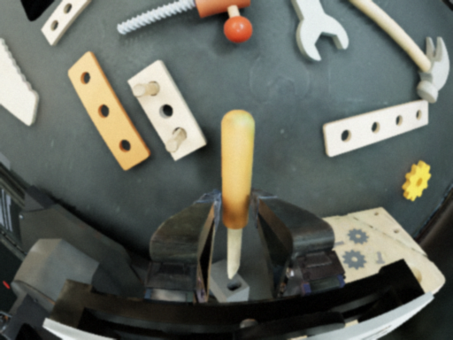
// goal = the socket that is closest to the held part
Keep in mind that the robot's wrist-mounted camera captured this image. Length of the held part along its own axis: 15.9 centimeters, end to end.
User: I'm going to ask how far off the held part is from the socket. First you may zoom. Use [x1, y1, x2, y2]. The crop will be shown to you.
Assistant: [190, 230, 290, 330]
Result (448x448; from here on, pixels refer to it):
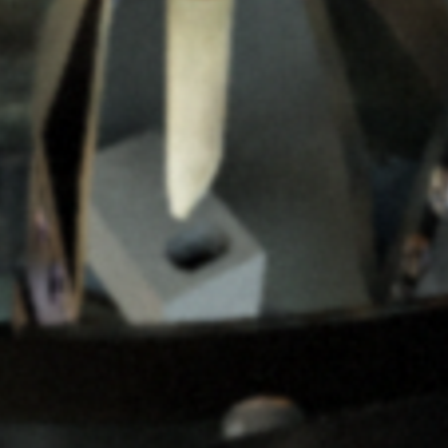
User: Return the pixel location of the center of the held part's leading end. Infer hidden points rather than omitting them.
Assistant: (191, 198)
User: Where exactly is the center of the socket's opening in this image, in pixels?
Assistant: (197, 246)
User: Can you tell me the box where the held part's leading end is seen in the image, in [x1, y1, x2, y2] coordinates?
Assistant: [171, 177, 211, 221]
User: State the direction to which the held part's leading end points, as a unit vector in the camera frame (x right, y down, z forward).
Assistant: [0.00, 0.88, 0.48]
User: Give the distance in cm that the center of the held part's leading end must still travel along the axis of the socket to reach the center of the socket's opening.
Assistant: 1.1 cm
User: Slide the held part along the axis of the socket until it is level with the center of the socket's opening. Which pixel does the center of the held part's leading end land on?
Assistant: (191, 225)
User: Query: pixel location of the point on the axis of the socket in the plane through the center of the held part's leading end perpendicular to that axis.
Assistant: (198, 220)
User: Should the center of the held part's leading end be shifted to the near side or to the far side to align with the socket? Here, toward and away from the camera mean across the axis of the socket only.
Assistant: Near side
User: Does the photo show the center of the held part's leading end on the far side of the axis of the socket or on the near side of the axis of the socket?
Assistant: Far side
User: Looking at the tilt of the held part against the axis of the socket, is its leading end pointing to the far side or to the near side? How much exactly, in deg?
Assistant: Far side, 5 deg
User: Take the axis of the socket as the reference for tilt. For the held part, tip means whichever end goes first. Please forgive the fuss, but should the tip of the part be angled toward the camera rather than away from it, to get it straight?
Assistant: Yes
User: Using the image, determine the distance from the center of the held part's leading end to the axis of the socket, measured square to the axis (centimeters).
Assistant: 0.6 cm
